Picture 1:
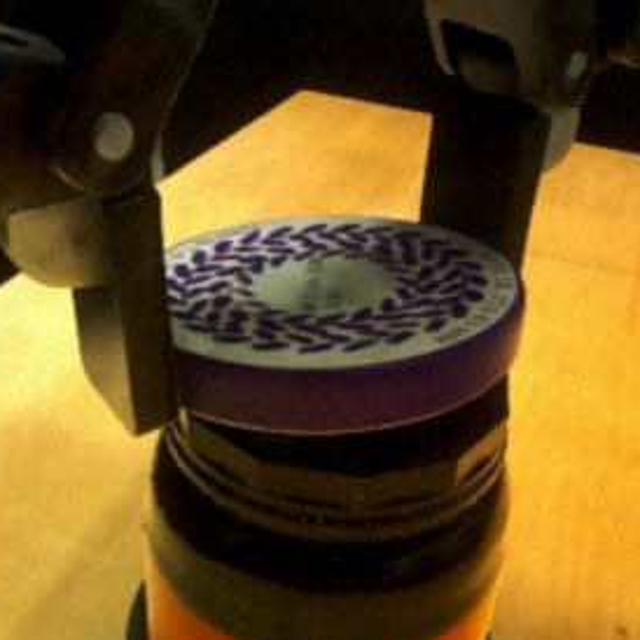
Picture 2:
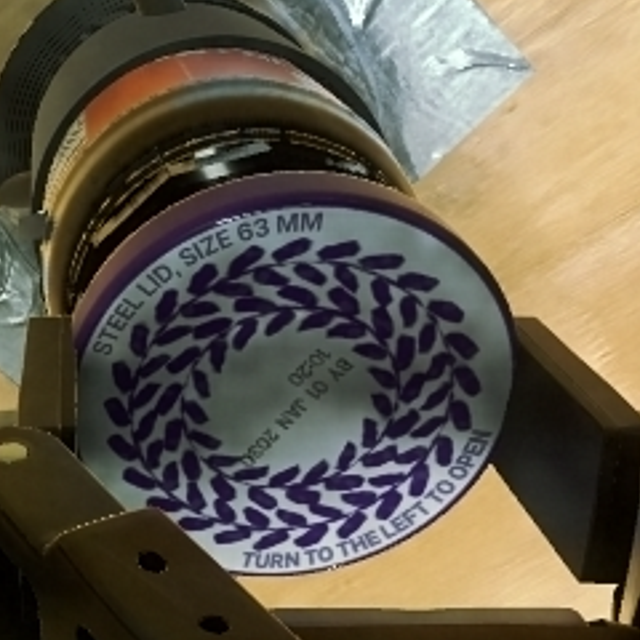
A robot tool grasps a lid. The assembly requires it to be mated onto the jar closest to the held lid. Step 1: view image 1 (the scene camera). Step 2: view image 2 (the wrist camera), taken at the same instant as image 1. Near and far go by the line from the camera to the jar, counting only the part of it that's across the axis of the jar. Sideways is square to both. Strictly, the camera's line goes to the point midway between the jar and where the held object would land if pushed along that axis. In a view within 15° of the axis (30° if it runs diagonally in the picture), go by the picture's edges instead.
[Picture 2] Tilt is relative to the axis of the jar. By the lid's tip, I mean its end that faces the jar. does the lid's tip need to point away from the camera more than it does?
yes
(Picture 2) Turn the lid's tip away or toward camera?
away
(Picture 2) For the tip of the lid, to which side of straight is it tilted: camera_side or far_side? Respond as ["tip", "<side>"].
["tip", "camera_side"]
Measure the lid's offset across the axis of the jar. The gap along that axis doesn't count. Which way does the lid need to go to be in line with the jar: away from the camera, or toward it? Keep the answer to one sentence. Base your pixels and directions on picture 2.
It needs to go toward the camera.
